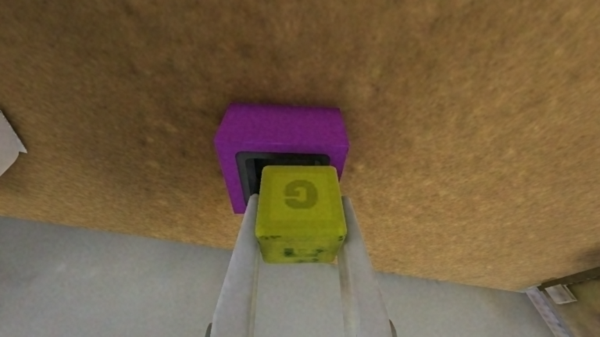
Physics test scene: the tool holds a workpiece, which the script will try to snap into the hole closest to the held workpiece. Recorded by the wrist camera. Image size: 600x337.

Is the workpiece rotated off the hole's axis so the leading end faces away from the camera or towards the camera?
towards
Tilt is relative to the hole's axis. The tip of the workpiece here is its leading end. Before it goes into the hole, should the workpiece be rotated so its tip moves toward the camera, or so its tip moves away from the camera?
It should be rotated so its tip moves away from the camera.
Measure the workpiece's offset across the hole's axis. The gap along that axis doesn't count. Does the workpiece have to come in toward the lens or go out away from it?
out
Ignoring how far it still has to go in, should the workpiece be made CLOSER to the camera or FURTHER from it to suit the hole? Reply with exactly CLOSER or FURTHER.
FURTHER
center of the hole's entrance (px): [283, 184]
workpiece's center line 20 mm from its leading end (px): [299, 218]
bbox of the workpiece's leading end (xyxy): [262, 163, 336, 202]
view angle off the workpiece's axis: 54°
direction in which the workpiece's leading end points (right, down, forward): [-0.02, -0.76, 0.65]
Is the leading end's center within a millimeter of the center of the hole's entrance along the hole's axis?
no
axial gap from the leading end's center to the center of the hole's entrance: 7.7 mm
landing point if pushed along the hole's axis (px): [298, 175]
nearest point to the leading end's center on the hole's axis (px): [282, 194]
